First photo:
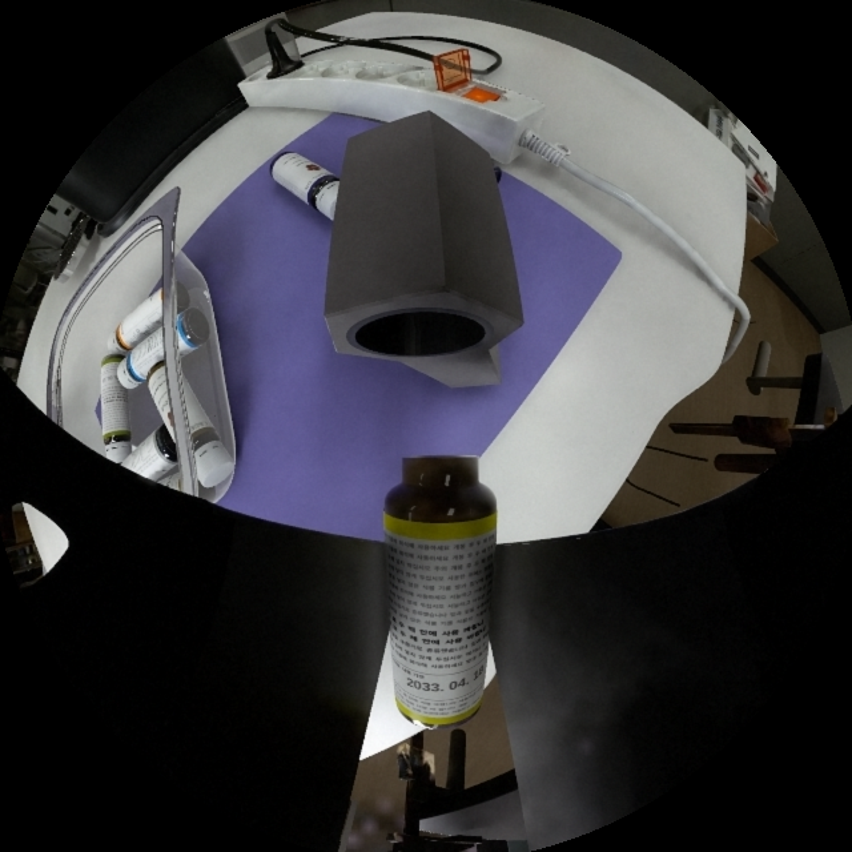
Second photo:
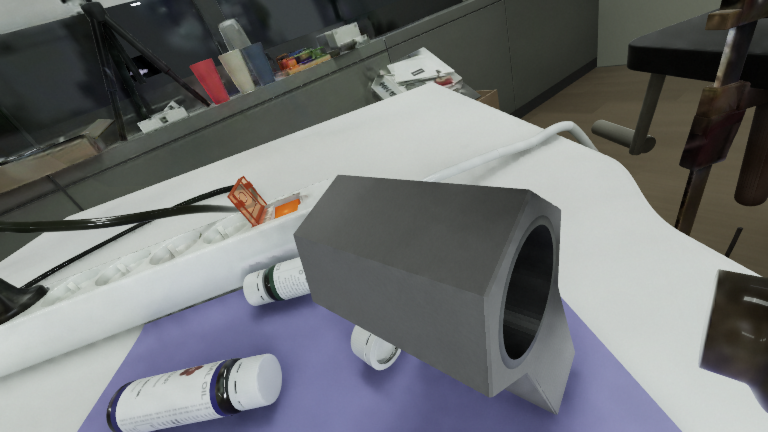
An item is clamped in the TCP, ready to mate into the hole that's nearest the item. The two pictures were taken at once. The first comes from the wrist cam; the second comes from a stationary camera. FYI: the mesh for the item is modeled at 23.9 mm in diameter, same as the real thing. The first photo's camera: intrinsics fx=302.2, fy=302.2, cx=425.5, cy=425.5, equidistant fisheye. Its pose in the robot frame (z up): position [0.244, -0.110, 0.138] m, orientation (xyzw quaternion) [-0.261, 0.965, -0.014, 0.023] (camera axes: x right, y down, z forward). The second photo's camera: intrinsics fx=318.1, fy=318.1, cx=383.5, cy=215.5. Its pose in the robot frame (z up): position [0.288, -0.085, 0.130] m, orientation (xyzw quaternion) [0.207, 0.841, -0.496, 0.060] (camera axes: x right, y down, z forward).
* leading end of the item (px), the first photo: [440, 456]
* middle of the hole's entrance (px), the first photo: [420, 337]
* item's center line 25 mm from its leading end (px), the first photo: [440, 568]
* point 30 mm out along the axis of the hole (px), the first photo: [425, 474]
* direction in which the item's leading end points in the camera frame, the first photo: [-0.01, -1.00, 0.05]
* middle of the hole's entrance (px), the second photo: [531, 291]
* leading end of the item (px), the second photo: [708, 317]
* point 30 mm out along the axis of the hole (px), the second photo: [739, 350]
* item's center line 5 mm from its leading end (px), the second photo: [755, 330]
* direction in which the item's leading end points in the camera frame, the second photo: [-0.71, -0.15, 0.69]
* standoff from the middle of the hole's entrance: 26.3 mm
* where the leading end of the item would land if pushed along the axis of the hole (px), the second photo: [536, 275]
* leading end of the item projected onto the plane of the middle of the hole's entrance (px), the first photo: [434, 334]
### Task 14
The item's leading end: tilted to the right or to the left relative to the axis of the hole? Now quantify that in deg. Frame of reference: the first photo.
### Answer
2 degrees right
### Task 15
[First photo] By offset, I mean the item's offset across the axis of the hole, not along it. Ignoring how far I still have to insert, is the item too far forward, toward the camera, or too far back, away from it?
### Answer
It's too far forward.
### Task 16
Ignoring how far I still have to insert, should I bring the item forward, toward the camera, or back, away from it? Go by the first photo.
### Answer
I should bring it back.
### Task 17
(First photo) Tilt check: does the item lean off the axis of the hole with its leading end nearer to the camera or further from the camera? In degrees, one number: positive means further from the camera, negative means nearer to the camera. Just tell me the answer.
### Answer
1
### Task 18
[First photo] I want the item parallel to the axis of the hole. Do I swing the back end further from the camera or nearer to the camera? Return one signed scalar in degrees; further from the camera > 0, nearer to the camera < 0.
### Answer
1
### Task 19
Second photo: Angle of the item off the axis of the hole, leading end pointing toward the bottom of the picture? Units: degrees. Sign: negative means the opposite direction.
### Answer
-1
